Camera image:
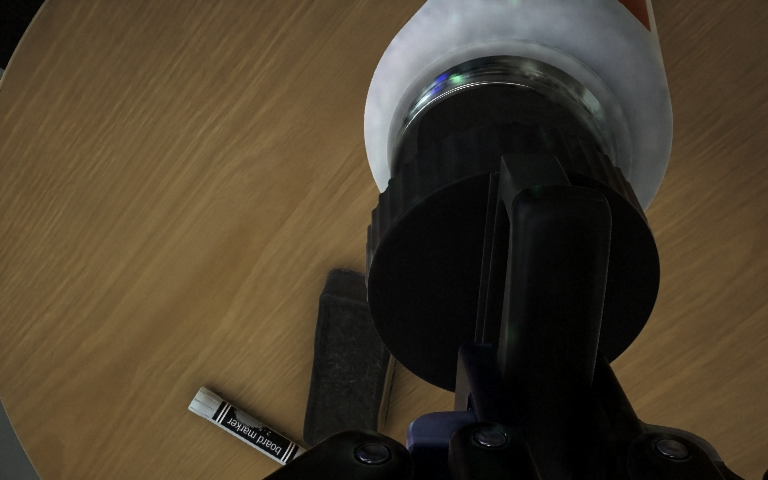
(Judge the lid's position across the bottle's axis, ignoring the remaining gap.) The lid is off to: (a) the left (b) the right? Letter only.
b
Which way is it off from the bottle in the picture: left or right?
Right
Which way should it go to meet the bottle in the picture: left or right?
Left
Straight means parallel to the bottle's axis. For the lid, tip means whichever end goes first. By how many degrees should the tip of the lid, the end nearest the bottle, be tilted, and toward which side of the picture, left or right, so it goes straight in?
14° to the right
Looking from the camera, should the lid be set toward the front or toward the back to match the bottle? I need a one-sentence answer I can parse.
It should be set toward the front.
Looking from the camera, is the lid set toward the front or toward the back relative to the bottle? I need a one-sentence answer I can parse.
It is set toward the back.
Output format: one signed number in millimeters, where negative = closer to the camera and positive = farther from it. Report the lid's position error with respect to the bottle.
10.0
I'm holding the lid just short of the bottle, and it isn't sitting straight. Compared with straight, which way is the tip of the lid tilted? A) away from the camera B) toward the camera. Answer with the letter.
B
